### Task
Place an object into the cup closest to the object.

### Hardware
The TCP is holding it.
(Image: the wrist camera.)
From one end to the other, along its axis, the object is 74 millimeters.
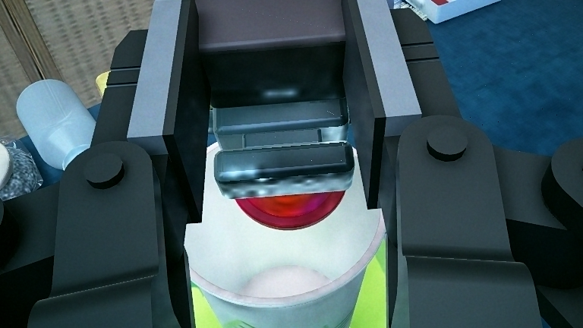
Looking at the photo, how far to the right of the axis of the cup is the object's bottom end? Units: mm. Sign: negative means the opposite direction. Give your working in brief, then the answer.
Bottom at [289, 175], cup at [275, 203]
Gap along the axis ≈ 13.5 mm
Pushed straight in, it lands at [292, 201]
Its miss has a component of 17.1 px to the right
Scale that way ≈ 3.03 px/mm
Offset = 17.1 / 3.03 = 5.6 mm
=> 5.6

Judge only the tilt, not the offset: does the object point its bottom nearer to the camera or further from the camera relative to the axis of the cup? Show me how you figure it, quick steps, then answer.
If it were straight, the object would be seen about 41° from end-on
It's seen about 22° from end-on
Its back end leans 41 - 22 = 19° nearer to the camera, so its bottom points further from the camera
=> Further

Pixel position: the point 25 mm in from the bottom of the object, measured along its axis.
[284, 141]

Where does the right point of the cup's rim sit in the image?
[377, 189]

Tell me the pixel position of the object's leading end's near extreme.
[297, 231]

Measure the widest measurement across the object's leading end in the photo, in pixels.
117 px

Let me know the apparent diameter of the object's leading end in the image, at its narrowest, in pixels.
108 px

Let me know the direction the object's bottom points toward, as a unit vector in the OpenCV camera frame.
[0.04, 0.38, 0.92]

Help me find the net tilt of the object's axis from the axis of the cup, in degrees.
19°
